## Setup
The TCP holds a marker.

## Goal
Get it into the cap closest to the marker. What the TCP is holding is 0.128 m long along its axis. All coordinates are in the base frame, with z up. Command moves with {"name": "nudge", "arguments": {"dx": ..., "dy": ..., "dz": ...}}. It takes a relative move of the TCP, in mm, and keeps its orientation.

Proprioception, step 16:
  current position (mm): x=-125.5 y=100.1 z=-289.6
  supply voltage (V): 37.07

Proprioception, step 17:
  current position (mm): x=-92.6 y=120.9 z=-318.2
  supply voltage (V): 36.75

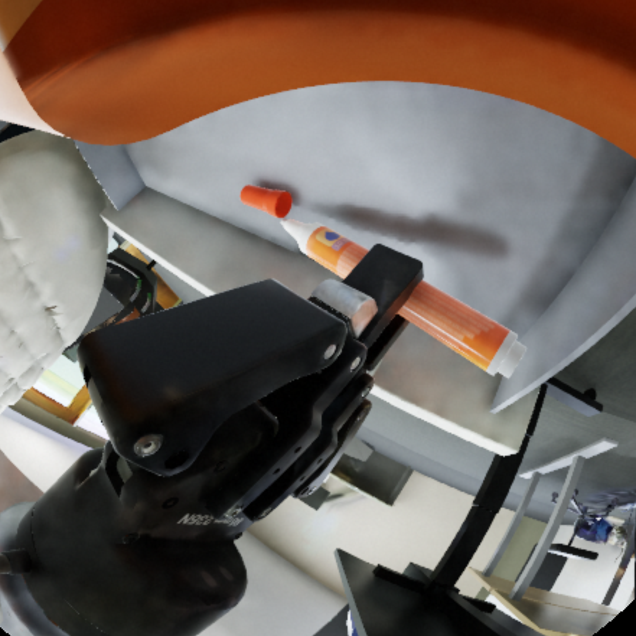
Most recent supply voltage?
36.75 V
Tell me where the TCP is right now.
x=-92.6 y=120.9 z=-318.2
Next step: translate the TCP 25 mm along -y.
{"name": "nudge", "arguments": {"dx": 0.0, "dy": -25.0, "dz": 0.0}}
